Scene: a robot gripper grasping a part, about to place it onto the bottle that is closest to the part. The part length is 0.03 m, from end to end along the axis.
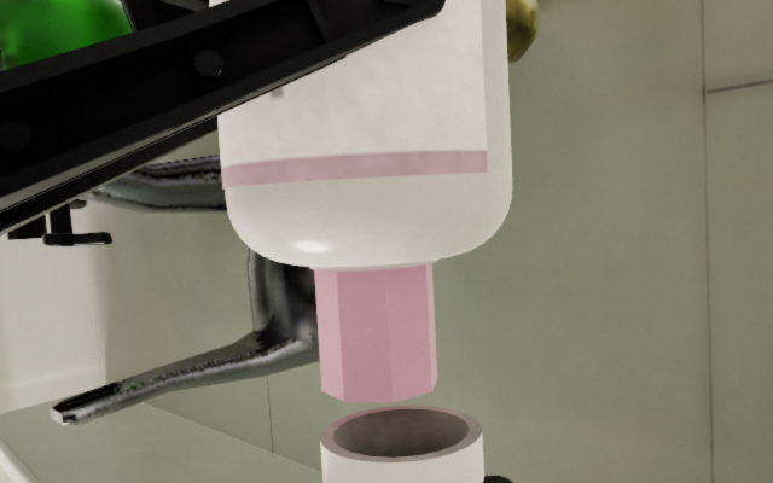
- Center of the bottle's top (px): [381, 384]
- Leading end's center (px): [400, 430]
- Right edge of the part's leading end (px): [481, 425]
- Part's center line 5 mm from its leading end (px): [402, 463]
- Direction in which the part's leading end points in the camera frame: [-0.06, -1.00, -0.05]
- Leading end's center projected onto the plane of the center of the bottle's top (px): [399, 399]
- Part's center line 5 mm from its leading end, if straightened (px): [402, 463]
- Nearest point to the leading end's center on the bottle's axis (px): [382, 413]
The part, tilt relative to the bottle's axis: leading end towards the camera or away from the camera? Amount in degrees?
Away, 1°
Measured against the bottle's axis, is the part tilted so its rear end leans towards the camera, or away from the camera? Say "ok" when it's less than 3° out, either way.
ok
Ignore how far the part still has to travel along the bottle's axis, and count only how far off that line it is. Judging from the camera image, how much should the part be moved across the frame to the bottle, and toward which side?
2.6 mm toward the left
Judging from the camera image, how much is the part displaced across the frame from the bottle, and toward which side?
2.6 mm toward the right
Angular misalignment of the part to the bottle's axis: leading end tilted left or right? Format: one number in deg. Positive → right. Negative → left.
0
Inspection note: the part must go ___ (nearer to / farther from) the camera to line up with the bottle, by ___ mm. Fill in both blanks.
Farther from, 7.7 mm
